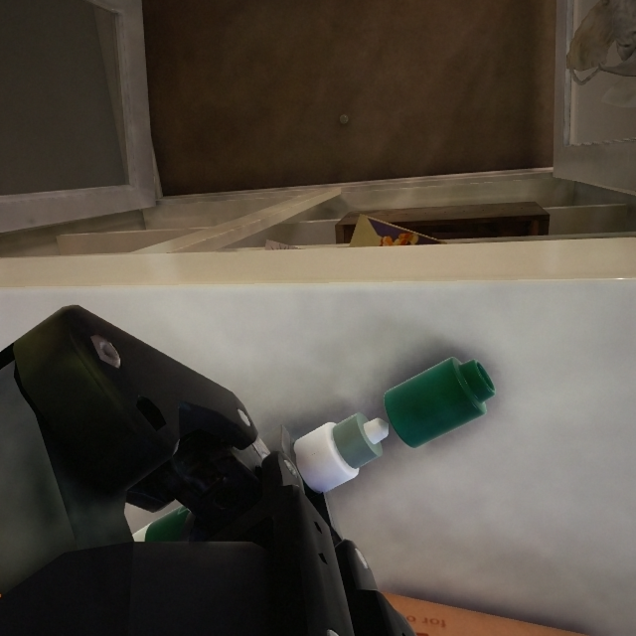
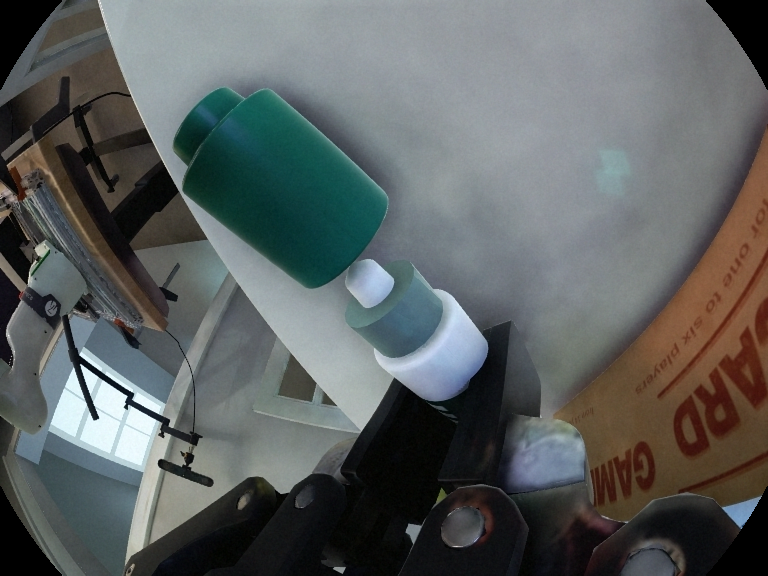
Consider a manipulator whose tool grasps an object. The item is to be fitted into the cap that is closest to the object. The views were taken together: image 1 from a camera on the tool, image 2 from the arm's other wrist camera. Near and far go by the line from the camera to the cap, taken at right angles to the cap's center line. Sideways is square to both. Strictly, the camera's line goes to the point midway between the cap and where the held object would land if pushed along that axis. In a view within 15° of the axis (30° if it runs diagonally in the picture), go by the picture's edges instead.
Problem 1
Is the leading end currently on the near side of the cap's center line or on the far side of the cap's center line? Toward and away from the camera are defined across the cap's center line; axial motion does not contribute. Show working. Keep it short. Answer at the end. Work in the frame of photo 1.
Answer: Photo 1: leading end at [388, 423], cap at [401, 419]
Photo 2: leading end at [350, 263], cap at [343, 238]
Let g be the gap along the axis, d the offset away from photo 1's camera, and s the offset downward in photo 1
s ≈ -0.5 mm
In photo 1 it looks 3.9 mm out along the axis: 0.94 g - 0.34 d = 3.9
In photo 2 it looks 2.3 mm across the axis (down is positive): -0.9 d - 0.44 s = 2.3
Solving: g = 3.3 mm, d = -2.3 mm
Answer: Near side
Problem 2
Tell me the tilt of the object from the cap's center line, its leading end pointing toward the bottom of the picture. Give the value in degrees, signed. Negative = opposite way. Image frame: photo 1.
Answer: -1
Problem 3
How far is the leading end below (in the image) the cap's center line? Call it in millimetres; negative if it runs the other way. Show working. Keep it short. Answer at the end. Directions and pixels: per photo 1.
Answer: Leading end at [388, 423], cap at [401, 419]
Gap along the axis ≈ 3.3 mm
Pushed straight in, it lands at [397, 418]
Its miss has a component of 1.9 px toward the top of the picture
Scale that way ≈ 3.49 px/mm
Offset = 1.9 / 3.49 = 0.5 mm
Answer: -0.5
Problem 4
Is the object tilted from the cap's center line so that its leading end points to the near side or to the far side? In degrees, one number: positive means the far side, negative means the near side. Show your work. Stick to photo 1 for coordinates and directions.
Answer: Leading end at [388, 423]
50 mm back along its center line: [257, 494]
If it were straight, that would be at [266, 486]
The difference has a component of 12.1 px to the near side
At about 1.93 px/mm, that's 12.1 / 1.93 = 6.3 mm
Its back end leans asin(6.3 / 50) = 7° that way, so its leading end points to the far side
Answer: 7
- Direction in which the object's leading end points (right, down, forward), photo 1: [0.81, -0.52, -0.26]
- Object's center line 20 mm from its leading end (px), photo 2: [422, 337]
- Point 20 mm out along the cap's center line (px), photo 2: [423, 306]
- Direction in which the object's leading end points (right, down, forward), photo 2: [-0.62, -0.65, -0.45]
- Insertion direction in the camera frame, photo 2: [-0.66, -0.54, -0.51]
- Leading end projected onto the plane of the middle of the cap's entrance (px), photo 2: [334, 251]
